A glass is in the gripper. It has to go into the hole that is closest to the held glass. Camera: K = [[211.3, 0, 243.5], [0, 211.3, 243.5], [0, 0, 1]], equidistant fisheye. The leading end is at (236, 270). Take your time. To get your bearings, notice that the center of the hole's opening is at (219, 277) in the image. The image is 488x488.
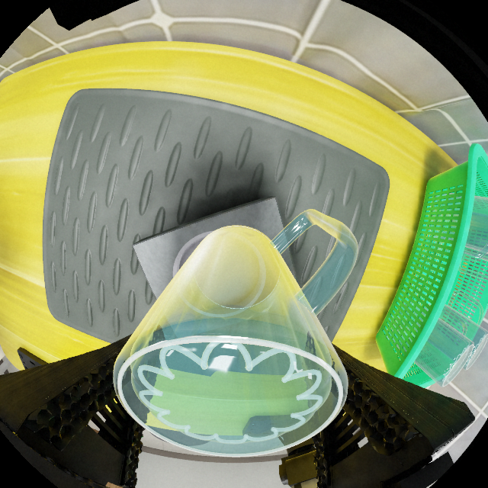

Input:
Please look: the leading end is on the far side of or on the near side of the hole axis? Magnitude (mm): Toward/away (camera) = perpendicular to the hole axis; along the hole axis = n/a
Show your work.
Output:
Leading end at (236, 270), hole at (219, 277)
Gap along the axis ≈ 7.4 mm
Pushed straight in, it lands at (236, 267)
Its miss has a component of 8.2 px to the near side
Scale that way ≈ 1.06 px/mm
Offset = 8.2 / 1.06 = 7.7 mm
=> Near side, 7.7 mm
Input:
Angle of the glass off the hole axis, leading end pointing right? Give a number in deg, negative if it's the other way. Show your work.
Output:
Leading end at (236, 270)
50 mm back along its center line: (235, 297)
If it were straight, that would be at (243, 297)
The difference has a component of 8.0 px left
At about 1.61 px/mm, that's 8.0 / 1.61 = 5.0 mm
Its back end leans asin(5.0 / 50) = 6° that way, so its leading end points right
=> 6
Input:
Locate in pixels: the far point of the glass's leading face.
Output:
(240, 309)
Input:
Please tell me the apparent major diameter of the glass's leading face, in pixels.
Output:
89 px
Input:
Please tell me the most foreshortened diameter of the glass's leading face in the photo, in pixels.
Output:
84 px
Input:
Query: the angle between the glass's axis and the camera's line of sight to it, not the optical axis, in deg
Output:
20°
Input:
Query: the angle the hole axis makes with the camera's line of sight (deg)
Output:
22°
